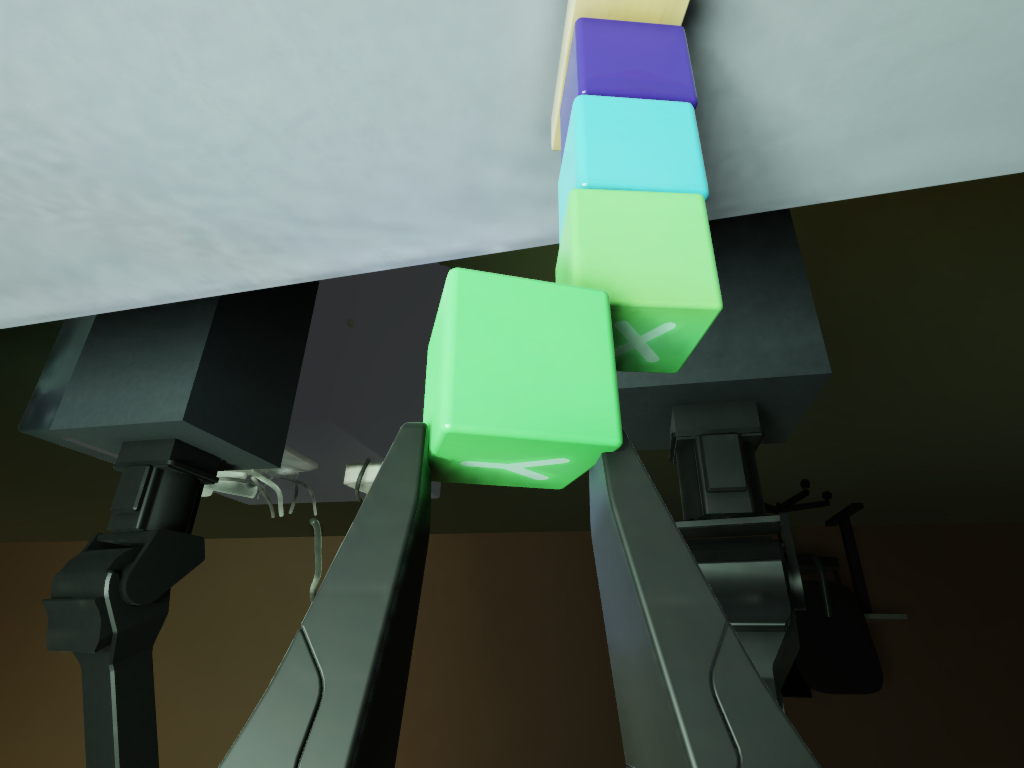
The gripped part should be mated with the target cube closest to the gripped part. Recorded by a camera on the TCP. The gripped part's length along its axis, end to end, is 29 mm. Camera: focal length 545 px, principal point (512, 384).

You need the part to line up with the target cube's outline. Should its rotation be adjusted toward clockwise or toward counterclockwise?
It should be adjusted toward counterclockwise.
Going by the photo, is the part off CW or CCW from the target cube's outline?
It's off 13° CW.
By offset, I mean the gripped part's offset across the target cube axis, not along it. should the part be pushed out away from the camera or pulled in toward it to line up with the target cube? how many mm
pushed out away from the camera, 13.5 mm
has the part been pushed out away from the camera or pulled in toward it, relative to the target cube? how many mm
pulled in toward the camera, 13.5 mm
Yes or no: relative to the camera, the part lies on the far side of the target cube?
No
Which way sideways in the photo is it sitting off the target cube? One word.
left
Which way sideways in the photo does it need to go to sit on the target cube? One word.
right
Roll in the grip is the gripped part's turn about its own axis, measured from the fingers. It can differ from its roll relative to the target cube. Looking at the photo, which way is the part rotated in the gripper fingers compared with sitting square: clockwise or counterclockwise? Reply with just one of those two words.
clockwise
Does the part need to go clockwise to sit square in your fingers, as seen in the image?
No
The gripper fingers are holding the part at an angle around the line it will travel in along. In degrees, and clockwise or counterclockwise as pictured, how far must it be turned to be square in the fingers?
13 degrees, counterclockwise
